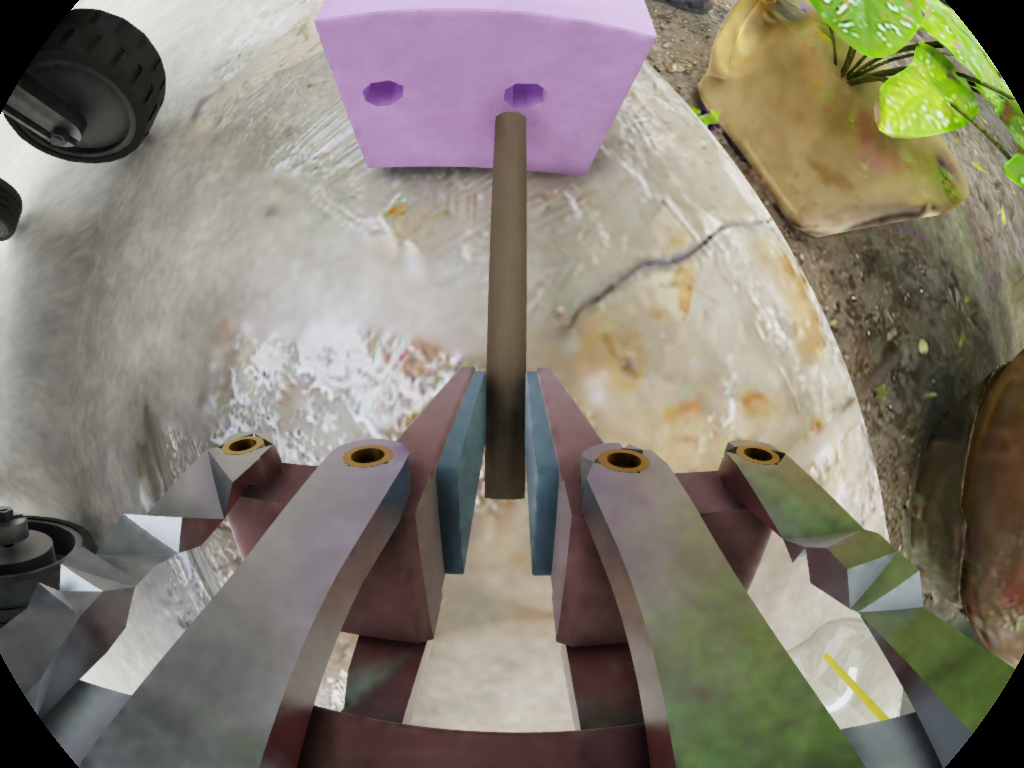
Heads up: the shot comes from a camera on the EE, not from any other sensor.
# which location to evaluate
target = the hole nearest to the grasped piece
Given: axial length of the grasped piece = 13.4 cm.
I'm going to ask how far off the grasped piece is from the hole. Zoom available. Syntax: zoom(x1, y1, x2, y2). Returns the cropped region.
zoom(400, 60, 570, 230)
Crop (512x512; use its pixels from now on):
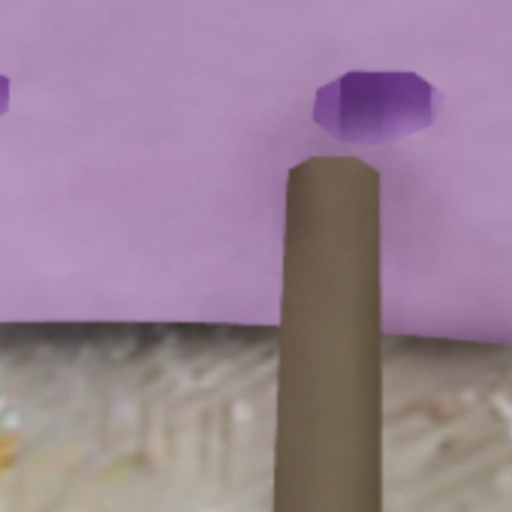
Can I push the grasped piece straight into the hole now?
Not yet. Swing the grasped piece's rear end 5° to the far side, pivoting on its leading end. Move the grasped piece 5.8 mm right. Then push it straight in.
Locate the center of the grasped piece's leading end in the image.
(332,181)
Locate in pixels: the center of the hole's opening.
(378,107)
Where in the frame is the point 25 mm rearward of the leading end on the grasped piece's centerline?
(329,323)
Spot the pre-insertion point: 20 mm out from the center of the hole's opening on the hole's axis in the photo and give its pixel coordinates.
(378,213)
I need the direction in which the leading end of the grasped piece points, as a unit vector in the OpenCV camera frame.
[0.01, -0.99, 0.15]
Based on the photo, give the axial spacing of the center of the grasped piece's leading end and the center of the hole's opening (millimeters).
14.3
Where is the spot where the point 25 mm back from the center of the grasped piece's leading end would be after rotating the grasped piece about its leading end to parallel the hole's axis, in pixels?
(328,333)
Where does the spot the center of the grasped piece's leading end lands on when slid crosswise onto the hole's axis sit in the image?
(378,181)
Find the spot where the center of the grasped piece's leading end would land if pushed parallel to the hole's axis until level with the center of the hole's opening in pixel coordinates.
(334,107)
